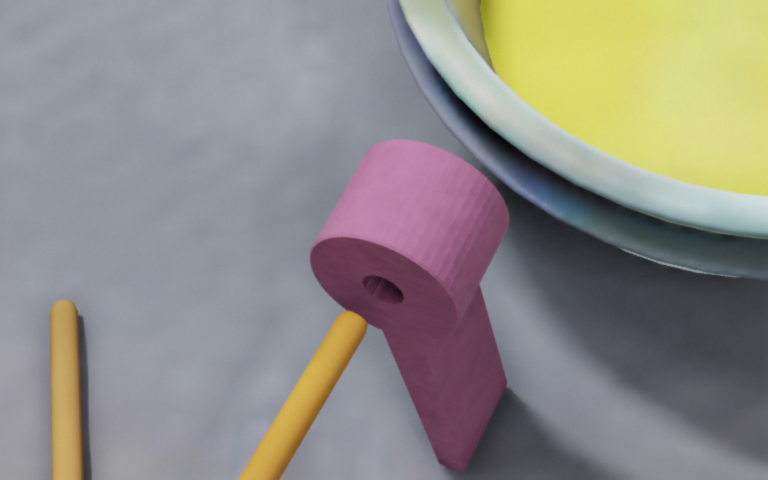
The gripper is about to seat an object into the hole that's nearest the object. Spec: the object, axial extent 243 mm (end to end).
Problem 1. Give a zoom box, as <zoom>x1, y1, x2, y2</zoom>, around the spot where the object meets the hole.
<zoom>240, 220, 480, 460</zoom>
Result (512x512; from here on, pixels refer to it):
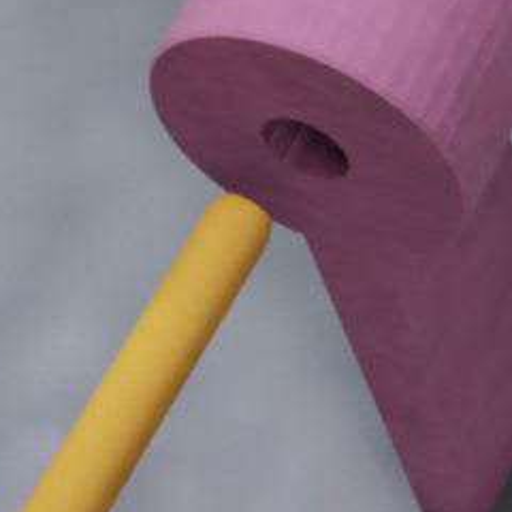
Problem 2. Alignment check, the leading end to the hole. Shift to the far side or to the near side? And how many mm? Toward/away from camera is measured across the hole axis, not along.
0.1 mm to the far side
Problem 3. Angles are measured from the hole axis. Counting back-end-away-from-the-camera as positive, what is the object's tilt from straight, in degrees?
9.5 degrees
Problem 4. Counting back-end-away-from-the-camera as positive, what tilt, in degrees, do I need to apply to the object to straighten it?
-9.5 degrees
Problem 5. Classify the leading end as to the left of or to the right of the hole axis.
left
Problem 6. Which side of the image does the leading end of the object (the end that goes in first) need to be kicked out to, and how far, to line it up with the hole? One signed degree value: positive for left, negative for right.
2.3°
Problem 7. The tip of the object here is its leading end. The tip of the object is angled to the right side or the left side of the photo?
It is angled to the right side.
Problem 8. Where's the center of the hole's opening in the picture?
(305, 148)
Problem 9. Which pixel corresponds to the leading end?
(247, 209)
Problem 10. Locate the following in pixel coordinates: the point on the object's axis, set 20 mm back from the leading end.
(137, 392)
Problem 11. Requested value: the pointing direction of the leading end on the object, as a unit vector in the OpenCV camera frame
[0.49, -0.80, 0.34]
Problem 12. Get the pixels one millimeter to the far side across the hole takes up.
5.1
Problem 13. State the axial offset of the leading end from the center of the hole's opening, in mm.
8.4
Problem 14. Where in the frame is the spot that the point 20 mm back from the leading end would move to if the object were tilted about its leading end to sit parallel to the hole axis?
(150, 385)
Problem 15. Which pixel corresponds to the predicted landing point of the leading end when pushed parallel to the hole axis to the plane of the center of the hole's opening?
(286, 138)
